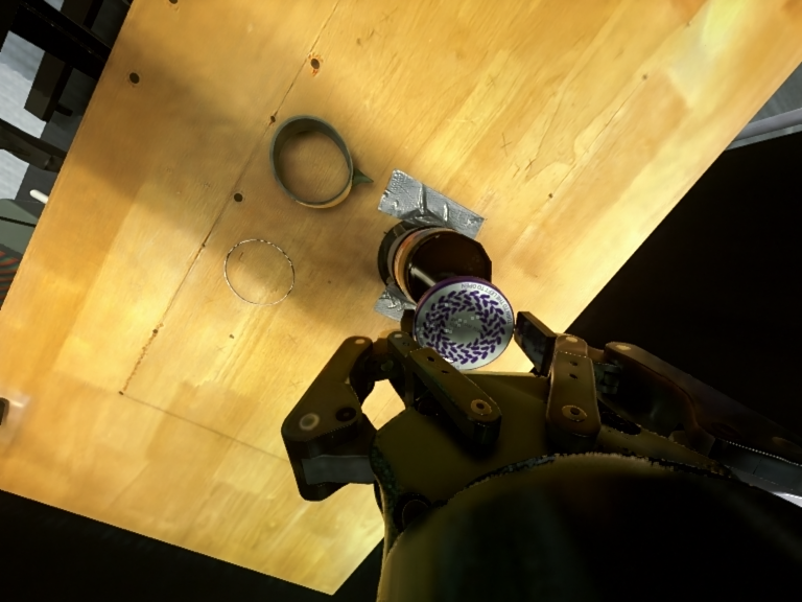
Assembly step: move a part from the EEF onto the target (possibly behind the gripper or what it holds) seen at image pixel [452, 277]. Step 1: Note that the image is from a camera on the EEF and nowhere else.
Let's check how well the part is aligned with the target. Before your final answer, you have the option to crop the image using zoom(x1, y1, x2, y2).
zoom(320, 210, 570, 460)
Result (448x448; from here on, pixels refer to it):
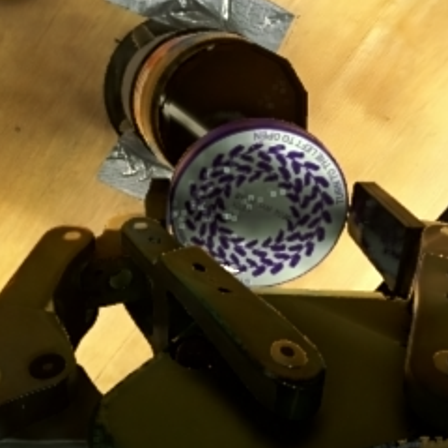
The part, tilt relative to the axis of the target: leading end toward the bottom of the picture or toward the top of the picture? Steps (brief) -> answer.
Leading end at [253, 202]
10 mm back along its center line: [258, 213]
If it were straight, that would be at [262, 211]
The difference has a component of 1.9 px toward the bottom of the picture
At about 2.6 px/mm, that's 1.9 / 2.6 = 0.7 mm
Its rear end leans asin(0.7 / 10) = 4° that way, so its leading end points toward the top of the picture
=> up
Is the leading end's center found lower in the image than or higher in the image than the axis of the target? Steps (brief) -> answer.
Leading end at [253, 202], target at [237, 120]
Gap along the axis ≈ 13.9 mm
Pushed straight on, it lands at [242, 191]
Its miss has a component of 71.1 px toward the bottom of the picture
Scale that way ≈ 2.38 px/mm
Offset = 71.1 / 2.38 = 29.9 mm
=> lower
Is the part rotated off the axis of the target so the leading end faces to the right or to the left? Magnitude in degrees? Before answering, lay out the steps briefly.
Leading end at [253, 202]
10 mm back along its center line: [258, 213]
If it were straight, that would be at [262, 211]
The difference has a component of 4.3 px to the left
At about 2.66 px/mm, that's 4.3 / 2.66 = 1.6 mm
Its rear end leans asin(1.6 / 10) = 9° that way, so its leading end points to the right
=> right, 9°
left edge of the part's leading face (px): [167, 199]
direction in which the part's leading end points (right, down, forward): [0.07, -0.31, 0.95]
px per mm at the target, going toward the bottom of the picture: 2.5
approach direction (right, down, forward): [-0.09, -0.24, 0.97]
